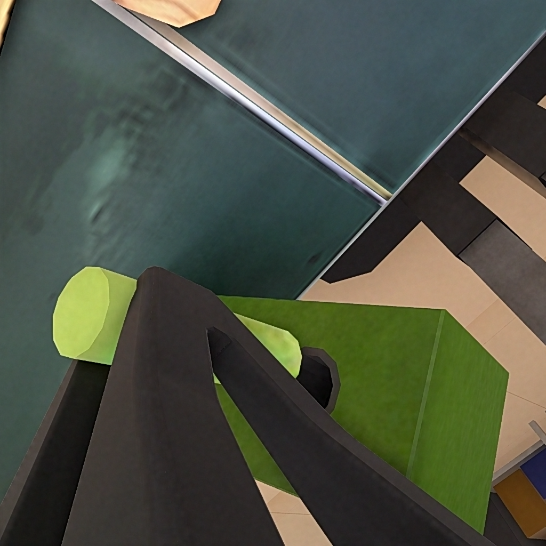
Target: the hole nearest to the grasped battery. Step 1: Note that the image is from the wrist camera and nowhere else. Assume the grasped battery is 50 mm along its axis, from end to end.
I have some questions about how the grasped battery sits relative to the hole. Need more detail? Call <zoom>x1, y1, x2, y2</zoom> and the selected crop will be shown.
<zoom>210, 250, 410, 450</zoom>
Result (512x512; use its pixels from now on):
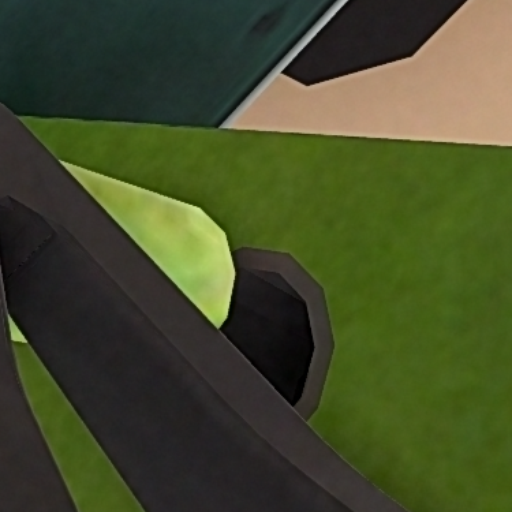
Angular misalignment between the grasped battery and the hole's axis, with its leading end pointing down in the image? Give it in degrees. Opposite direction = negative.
-8
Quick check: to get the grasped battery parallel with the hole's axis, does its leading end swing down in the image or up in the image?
Down
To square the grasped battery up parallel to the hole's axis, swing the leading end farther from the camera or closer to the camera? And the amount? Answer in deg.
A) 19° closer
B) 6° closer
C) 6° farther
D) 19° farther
B
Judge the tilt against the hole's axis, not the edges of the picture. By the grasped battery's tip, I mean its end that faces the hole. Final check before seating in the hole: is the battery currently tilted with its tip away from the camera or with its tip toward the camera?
It is tilted with its tip 6° away from the camera.
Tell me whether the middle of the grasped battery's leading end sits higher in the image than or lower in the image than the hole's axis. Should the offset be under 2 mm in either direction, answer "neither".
Higher
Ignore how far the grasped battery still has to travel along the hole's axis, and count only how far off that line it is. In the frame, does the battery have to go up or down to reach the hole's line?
It has to go down in the frame.
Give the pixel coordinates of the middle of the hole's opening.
(234, 356)
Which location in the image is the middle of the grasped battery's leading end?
(174, 285)
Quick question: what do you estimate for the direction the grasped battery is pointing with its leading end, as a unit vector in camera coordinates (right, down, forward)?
[0.60, 0.28, 0.75]
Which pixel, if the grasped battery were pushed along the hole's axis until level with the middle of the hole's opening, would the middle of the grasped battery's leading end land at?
(247, 323)
